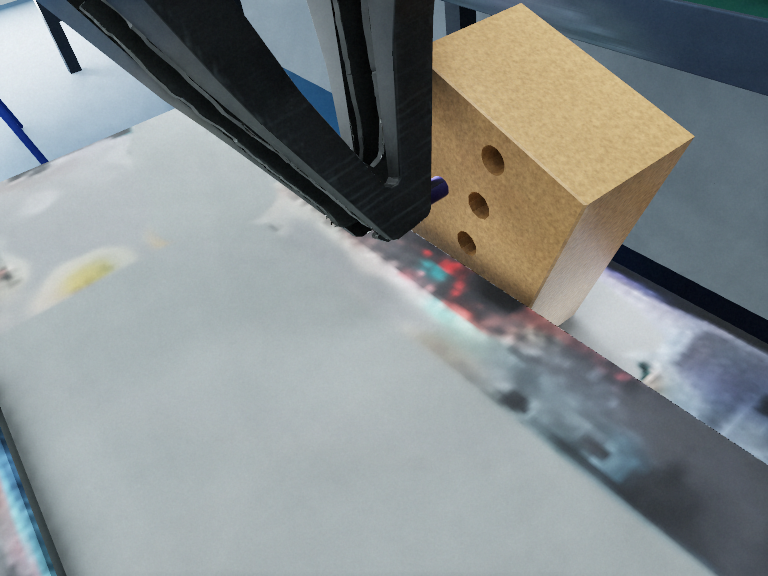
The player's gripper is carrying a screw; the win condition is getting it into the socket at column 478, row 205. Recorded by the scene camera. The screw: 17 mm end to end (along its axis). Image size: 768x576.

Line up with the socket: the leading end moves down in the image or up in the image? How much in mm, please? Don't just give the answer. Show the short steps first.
Leading end at (442, 185), socket at (478, 205)
Gap along the axis ≈ 6.8 mm
Pushed straight in, it lands at (466, 172)
Its miss has a component of 35.1 px up in the image
Scale that way ≈ 4.45 px/mm
Offset = 35.1 / 4.45 = 7.9 mm
So: 7.9 mm down

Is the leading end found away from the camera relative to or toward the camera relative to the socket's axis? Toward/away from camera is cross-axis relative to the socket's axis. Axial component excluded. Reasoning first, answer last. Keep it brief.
Leading end at (442, 185), socket at (478, 205)
Gap along the axis ≈ 6.8 mm
Pushed straight in, it lands at (466, 172)
Its miss has a component of 5.1 px toward the camera
Scale that way ≈ 2.46 px/mm
Offset = 5.1 / 2.46 = 2.1 mm
So: Toward
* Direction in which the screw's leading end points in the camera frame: [0.79, -0.50, 0.35]
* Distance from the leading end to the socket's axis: 8.2 mm
